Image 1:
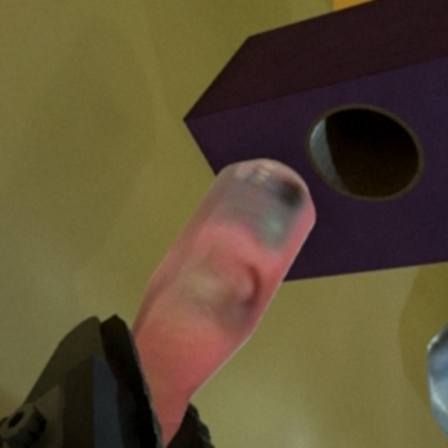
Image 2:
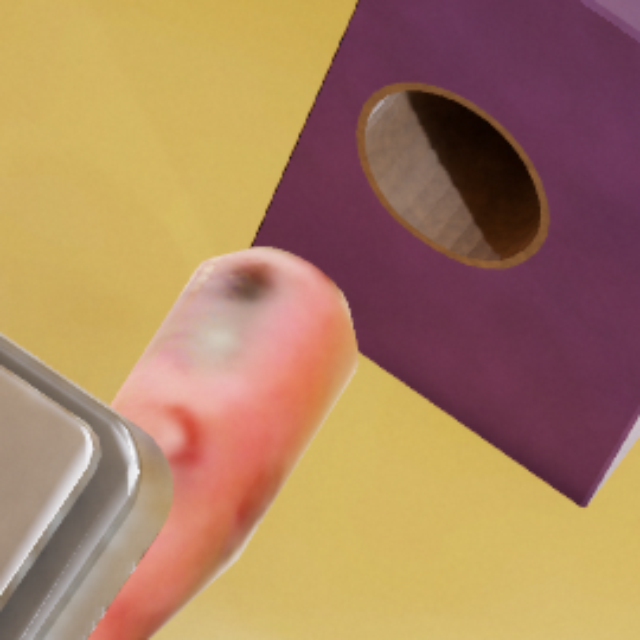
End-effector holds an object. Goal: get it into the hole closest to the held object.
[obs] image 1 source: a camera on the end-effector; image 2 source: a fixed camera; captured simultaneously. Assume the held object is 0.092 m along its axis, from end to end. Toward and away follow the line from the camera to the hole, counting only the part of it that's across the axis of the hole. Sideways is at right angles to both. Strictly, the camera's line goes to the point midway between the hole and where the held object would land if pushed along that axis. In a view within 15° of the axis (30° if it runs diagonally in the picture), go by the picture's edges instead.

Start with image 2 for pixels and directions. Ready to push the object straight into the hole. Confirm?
No. Tilt the object's tail end 6° left and 7° towards the camera, pivoting on its leading end. Move the object 5.7 mm right and 13.3 mm towards the camera. Then slide it straight in.
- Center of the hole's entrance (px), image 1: x=364, y=154
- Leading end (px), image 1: x=275, y=184
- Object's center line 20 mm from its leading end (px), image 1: x=231, y=255
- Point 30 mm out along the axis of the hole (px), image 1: x=319, y=246
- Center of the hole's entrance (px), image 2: x=453, y=177
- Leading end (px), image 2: x=296, y=289
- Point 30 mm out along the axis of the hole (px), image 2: x=315, y=345
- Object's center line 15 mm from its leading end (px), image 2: x=232, y=388
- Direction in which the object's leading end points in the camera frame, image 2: [0.46, -0.74, 0.49]
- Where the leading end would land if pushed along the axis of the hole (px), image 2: x=373, y=197
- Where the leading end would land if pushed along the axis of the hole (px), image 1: x=303, y=137
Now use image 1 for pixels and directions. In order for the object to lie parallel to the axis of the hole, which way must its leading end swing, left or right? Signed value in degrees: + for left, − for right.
+1
